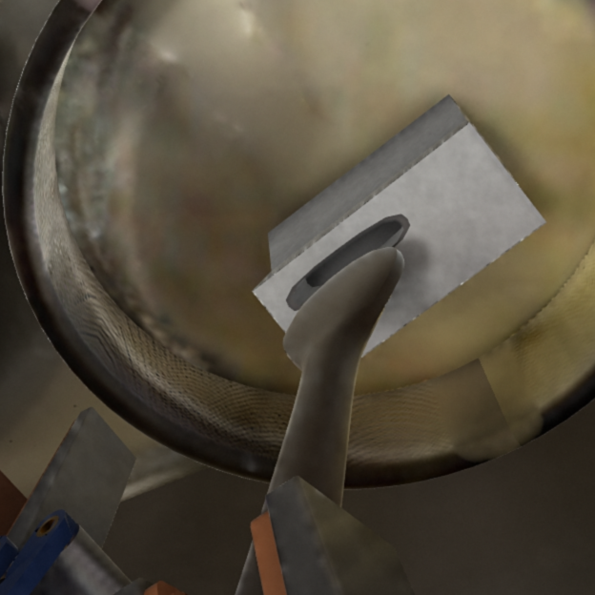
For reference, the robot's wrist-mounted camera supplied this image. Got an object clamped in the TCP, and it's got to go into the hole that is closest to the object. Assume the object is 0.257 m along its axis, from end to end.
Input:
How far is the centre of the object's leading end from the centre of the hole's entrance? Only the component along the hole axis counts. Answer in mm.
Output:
Unclear when looking along the axis: probably 0 to 27 mm. A look from the side would help.

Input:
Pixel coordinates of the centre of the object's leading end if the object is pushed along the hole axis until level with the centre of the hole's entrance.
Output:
[350, 270]

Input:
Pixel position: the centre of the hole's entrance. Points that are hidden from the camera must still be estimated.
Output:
[346, 263]

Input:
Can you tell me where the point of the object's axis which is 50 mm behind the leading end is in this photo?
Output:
[336, 324]

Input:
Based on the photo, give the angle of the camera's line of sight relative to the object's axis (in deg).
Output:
14.5 degrees

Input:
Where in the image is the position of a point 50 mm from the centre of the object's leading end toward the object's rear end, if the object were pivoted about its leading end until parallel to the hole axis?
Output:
[328, 312]

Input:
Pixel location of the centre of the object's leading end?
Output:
[348, 273]

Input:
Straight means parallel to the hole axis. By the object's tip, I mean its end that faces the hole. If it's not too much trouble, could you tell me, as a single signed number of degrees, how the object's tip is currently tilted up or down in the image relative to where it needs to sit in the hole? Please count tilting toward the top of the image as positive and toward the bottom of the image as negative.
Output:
+3.3°

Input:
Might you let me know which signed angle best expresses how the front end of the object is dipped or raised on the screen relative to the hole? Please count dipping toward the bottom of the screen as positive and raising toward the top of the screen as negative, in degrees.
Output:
-3.3°

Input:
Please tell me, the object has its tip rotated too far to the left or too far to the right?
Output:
Too far to the left.

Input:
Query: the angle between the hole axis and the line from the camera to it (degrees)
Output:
11.6 degrees

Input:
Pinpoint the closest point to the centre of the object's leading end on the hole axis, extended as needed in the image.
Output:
[345, 266]
